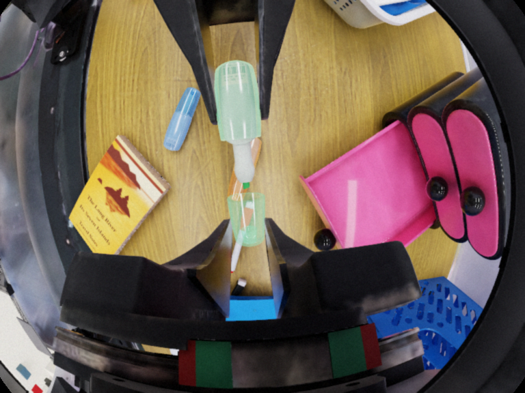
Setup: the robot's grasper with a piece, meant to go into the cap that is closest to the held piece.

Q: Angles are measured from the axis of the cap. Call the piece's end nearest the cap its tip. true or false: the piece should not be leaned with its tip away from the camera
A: false
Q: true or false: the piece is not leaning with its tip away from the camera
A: true
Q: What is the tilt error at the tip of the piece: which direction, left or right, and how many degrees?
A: Right, 2°
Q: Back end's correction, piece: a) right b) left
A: a
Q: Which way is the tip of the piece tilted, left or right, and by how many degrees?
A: Right, 2 degrees
